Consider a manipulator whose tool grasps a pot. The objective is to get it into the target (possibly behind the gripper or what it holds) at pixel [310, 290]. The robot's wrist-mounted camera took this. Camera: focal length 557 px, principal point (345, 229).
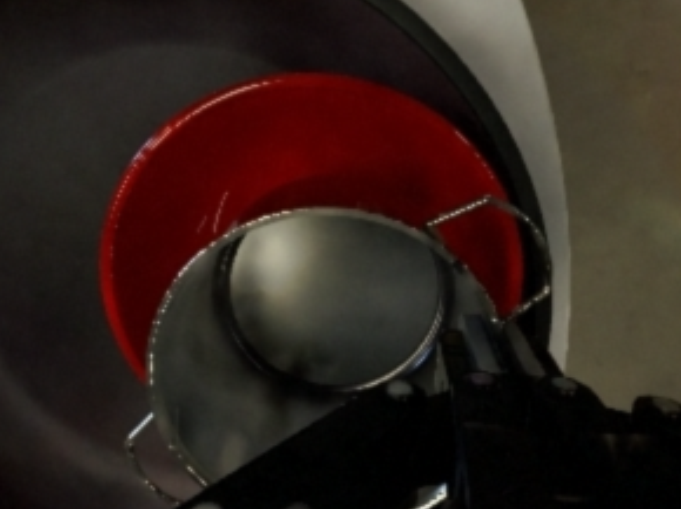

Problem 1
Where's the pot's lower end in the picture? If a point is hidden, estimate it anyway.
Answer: (334, 291)
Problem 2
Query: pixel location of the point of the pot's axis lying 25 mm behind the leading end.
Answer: (332, 318)
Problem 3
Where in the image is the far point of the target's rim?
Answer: (294, 452)
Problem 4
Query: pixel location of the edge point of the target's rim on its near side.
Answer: (331, 87)
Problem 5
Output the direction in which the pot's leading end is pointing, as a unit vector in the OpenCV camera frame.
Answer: [0.01, -0.25, 0.97]
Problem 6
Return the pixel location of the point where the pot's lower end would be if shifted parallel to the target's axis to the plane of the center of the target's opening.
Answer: (334, 287)
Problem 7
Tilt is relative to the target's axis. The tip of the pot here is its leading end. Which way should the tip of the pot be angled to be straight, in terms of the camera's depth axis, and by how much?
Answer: Toward the camera, 3.7°
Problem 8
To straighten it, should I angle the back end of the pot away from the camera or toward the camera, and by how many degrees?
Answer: Away from the camera, 3.7 degrees
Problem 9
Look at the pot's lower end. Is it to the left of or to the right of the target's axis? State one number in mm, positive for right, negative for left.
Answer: 9
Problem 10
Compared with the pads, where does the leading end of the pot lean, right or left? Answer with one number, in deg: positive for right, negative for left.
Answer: -2.9
